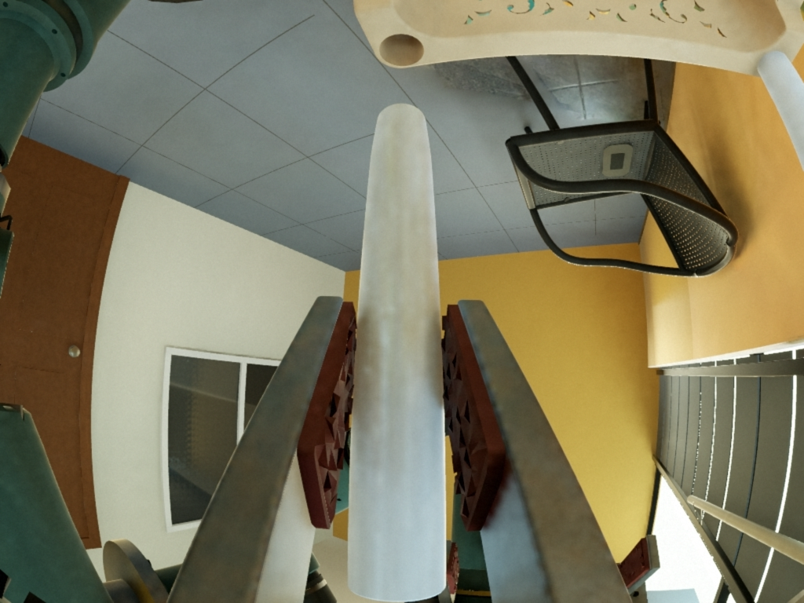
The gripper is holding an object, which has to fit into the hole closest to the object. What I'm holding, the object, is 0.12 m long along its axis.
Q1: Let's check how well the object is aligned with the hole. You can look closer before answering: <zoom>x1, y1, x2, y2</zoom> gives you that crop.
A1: <zoom>270, 20, 580, 330</zoom>
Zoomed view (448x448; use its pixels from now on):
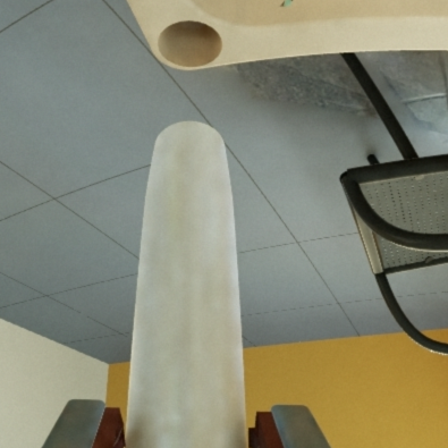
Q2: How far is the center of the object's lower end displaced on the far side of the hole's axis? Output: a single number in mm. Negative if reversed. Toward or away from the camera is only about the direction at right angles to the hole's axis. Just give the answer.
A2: 0
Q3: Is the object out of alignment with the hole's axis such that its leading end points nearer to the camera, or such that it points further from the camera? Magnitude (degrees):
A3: 15° further
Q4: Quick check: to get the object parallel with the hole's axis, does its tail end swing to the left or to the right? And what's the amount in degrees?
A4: 1° left
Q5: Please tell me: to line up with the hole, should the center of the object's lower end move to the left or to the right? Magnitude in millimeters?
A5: 2 mm left
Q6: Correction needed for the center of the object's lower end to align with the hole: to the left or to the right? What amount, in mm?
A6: 2 mm left
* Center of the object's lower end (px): (189, 148)
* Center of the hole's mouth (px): (189, 44)
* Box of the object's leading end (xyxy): [154, 119, 225, 174]
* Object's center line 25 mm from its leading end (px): (188, 227)
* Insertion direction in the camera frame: [0.05, -0.98, 0.19]
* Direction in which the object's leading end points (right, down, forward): [0.01, -0.90, 0.43]
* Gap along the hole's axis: 36 mm
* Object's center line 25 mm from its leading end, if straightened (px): (183, 246)
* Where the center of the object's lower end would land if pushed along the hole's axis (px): (196, 45)
